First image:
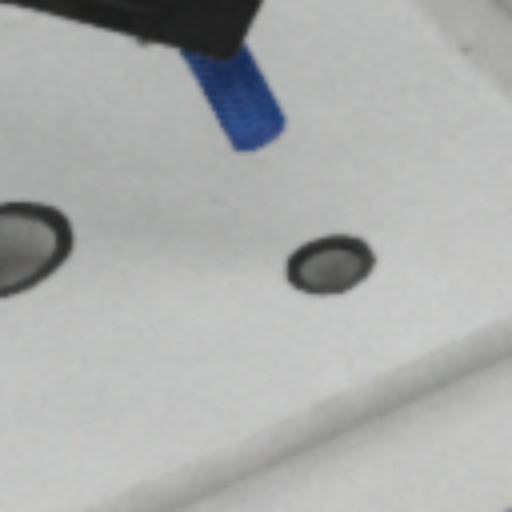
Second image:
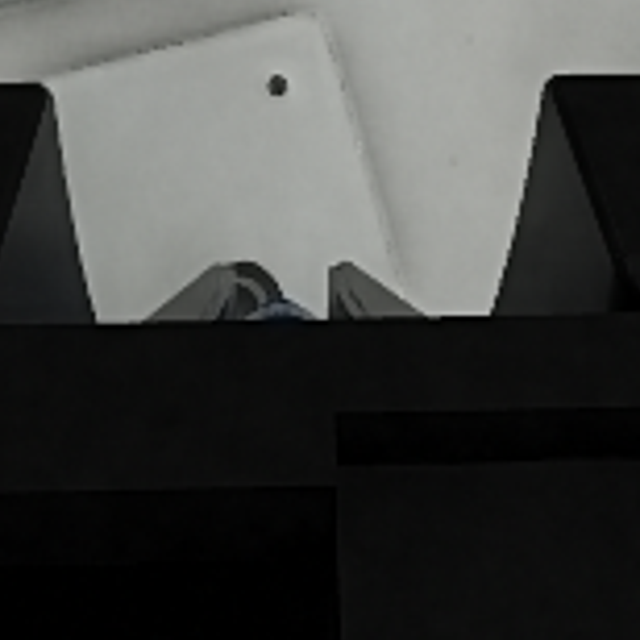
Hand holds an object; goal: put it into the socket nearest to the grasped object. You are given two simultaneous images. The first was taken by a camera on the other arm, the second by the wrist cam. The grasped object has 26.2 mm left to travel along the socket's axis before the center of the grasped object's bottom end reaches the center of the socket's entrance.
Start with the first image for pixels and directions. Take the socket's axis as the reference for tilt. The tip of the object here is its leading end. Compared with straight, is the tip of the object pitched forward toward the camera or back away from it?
The tip is pitched forward toward the camera.
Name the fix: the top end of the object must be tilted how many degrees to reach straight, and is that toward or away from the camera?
10 degrees toward the camera
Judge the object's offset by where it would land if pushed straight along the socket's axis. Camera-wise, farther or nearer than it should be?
Nearer
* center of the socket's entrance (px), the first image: (330, 264)
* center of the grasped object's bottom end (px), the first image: (260, 134)
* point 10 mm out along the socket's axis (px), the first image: (317, 211)
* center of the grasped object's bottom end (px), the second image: (280, 334)
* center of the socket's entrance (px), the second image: (241, 309)
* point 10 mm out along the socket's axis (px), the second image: (251, 302)
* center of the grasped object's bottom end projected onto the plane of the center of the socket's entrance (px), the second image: (249, 348)
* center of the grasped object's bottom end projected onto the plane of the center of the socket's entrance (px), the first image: (296, 278)
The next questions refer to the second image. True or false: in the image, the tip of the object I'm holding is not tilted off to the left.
True
